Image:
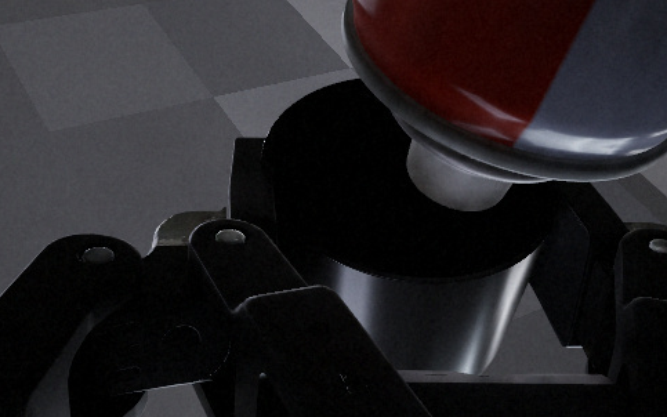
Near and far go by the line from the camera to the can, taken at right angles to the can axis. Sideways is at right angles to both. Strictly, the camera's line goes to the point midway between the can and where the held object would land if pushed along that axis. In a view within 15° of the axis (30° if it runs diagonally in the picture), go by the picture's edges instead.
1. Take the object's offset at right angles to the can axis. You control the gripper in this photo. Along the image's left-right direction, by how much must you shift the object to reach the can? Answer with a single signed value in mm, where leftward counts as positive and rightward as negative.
-7.8 mm
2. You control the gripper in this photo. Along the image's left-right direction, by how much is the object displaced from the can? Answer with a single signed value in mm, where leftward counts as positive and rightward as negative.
+7.8 mm
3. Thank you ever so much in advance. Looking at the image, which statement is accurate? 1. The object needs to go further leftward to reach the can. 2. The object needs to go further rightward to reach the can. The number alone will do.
2
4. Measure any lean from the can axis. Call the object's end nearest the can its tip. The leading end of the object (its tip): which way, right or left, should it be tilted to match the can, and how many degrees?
Right, 7°
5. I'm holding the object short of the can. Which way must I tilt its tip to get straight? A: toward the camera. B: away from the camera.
B
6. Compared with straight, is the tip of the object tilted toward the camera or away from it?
The tip is tilted 4° toward the camera.
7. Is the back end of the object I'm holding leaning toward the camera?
No.
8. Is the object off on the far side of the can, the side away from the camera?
Yes
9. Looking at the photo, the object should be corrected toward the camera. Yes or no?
Yes
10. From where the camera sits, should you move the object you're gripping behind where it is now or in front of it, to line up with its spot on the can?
In front
